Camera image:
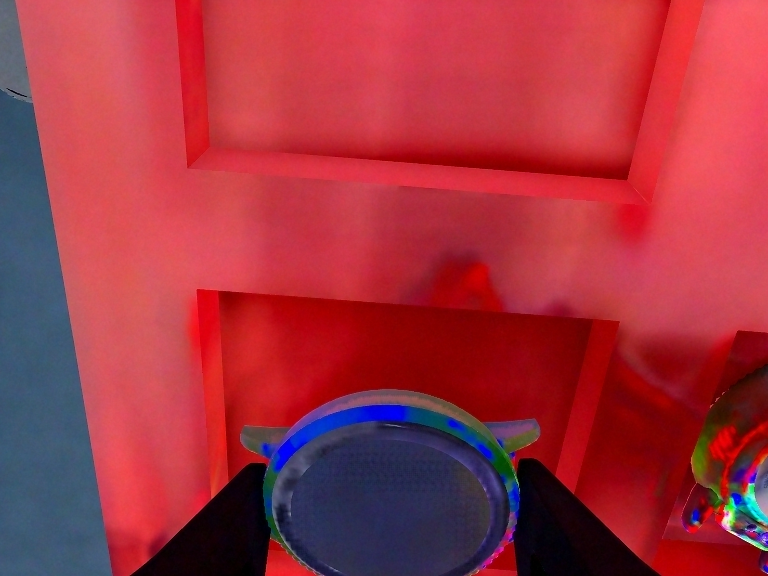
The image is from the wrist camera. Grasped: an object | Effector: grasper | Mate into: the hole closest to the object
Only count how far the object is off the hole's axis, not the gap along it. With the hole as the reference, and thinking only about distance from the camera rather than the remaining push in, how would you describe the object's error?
Further from the camera than the target
